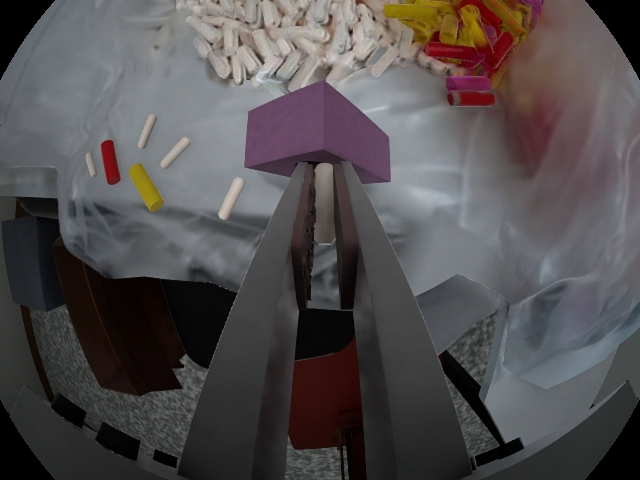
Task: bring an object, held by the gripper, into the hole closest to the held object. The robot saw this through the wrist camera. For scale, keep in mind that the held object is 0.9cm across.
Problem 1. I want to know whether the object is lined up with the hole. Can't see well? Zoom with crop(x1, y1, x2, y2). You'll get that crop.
crop(260, 130, 410, 280)
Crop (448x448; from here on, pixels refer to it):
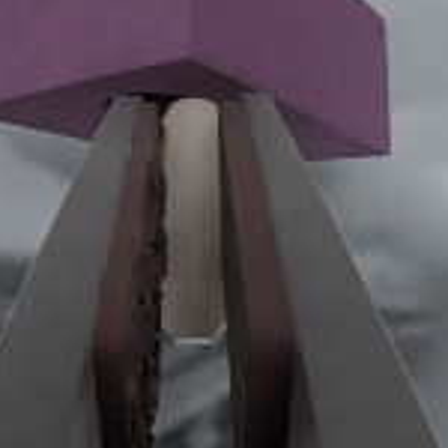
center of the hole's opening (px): (150, 105)
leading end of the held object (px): (193, 105)
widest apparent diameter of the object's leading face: 56 px
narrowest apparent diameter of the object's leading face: 24 px
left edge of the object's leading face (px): (165, 105)
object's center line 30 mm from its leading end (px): (193, 320)
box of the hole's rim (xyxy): [101, 92, 199, 116]
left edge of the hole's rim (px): (101, 105)
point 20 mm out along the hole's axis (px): (149, 235)
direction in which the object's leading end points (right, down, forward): [0.01, -0.99, 0.15]
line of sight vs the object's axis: 64 degrees
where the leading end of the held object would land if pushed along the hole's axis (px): (193, 88)
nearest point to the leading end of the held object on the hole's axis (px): (150, 121)
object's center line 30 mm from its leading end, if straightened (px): (192, 322)
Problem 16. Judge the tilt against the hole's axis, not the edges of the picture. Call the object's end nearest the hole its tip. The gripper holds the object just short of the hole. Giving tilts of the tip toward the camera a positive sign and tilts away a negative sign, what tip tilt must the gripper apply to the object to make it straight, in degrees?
+12°
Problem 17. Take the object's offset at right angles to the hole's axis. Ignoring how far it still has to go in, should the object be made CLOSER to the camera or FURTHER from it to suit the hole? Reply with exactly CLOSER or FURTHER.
FURTHER
